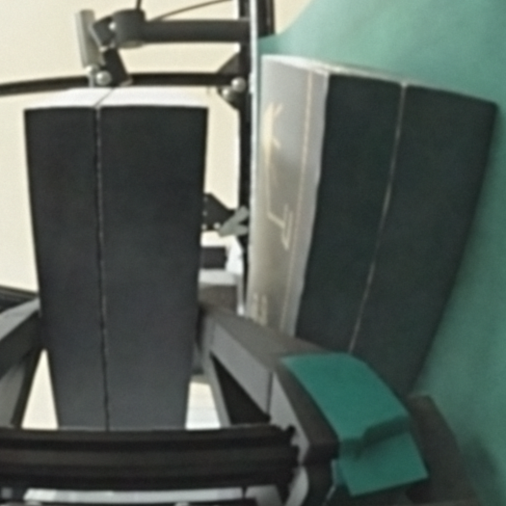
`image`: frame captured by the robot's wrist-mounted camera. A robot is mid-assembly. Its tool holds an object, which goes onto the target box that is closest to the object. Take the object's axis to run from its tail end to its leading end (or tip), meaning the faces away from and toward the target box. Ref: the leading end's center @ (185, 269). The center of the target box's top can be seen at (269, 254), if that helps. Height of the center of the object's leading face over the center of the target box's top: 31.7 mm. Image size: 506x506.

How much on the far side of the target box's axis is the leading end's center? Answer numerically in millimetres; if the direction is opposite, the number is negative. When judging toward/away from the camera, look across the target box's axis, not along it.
19.6
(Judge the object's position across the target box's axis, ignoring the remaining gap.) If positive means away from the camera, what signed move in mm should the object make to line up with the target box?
-19.6 mm
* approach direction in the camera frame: [1.00, 0.02, -0.09]
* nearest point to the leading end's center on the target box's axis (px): (185, 252)
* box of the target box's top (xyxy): [242, 54, 323, 468]
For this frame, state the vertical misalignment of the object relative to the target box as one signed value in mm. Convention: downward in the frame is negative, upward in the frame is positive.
-6.6 mm
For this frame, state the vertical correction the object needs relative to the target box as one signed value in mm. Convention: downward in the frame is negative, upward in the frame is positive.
+6.6 mm
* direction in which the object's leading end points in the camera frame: [1.00, 0.01, 0.01]
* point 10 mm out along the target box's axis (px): (243, 253)
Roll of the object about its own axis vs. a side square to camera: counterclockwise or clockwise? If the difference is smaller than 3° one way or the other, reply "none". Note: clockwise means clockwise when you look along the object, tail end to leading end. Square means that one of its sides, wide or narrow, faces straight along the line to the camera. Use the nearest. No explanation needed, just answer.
clockwise
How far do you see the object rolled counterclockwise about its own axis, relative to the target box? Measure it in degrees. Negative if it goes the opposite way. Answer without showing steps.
4
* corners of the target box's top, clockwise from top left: (262, 54), (323, 70), (259, 468), (242, 332)
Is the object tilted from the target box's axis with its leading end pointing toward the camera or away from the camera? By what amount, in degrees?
away, 6°
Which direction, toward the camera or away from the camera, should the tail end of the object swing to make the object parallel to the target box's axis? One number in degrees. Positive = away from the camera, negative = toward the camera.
6
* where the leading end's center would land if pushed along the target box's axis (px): (260, 270)
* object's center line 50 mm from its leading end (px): (66, 268)
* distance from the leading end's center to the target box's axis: 20.6 mm
